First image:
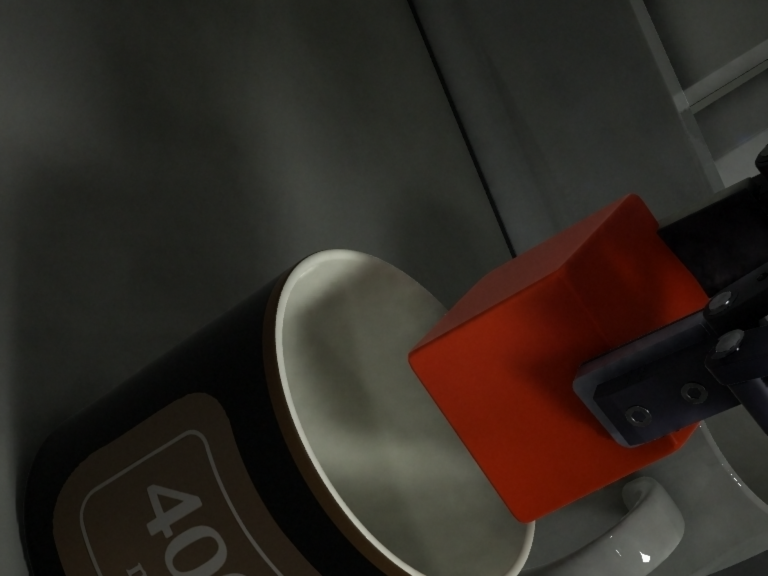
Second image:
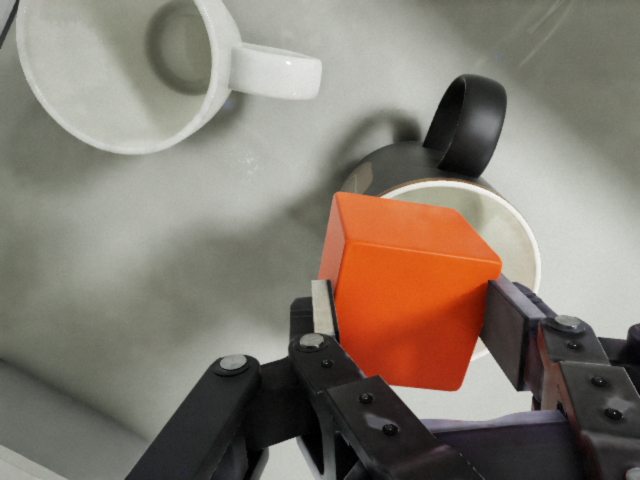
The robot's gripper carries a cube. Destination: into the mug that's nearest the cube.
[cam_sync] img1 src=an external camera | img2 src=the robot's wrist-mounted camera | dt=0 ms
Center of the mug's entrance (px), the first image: [411, 417]
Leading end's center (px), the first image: [501, 398]
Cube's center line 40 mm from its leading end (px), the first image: [626, 331]
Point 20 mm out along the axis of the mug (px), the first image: [474, 381]
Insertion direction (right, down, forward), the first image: [-0.73, 0.45, 0.51]
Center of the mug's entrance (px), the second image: [432, 282]
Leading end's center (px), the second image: [382, 257]
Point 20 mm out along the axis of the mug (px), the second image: [441, 305]
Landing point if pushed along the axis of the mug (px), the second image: [380, 248]
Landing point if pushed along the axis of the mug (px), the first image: [474, 413]

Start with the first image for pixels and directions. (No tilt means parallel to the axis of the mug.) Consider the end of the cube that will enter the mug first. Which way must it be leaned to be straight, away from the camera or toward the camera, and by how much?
Toward the camera, 5°

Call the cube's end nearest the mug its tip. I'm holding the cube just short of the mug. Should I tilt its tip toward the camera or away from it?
Toward the camera.

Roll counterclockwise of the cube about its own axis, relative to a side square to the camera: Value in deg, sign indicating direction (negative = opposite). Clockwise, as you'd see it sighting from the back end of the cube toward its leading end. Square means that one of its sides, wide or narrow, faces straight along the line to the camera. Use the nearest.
11

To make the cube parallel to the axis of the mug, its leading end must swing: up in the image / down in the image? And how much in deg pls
Down, 1 deg

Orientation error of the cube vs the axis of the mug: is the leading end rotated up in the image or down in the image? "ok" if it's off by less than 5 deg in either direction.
ok

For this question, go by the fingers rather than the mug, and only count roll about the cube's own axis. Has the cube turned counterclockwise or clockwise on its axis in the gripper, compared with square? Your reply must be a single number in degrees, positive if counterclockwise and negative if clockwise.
-13

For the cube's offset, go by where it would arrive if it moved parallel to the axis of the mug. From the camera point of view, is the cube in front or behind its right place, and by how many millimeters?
Behind, 26.9 mm

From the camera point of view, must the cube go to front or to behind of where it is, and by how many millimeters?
To front, 26.9 mm

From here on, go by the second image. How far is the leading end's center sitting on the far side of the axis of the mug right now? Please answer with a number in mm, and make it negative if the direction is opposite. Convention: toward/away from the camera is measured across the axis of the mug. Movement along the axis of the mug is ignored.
-21.9
